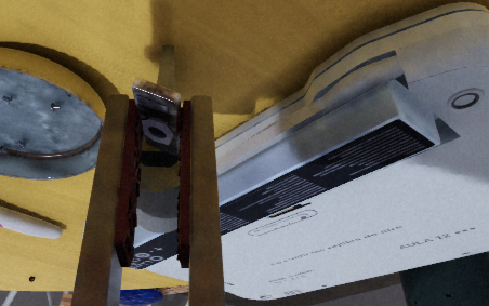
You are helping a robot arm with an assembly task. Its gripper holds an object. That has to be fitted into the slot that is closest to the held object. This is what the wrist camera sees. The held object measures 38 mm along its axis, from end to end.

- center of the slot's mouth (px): [158, 159]
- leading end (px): [162, 146]
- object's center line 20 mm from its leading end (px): [159, 120]
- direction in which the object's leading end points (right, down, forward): [0.00, 0.35, 0.94]
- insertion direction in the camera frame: [-0.01, 0.55, 0.83]
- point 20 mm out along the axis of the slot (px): [155, 122]
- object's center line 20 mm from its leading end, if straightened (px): [160, 106]
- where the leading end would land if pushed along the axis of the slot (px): [163, 159]
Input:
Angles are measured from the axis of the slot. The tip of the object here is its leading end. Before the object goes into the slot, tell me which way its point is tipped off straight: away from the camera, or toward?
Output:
Away
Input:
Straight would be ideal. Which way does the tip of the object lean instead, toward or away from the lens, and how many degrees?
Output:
Away from the lens, 13°
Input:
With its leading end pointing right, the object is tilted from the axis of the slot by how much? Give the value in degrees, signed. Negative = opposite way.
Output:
1
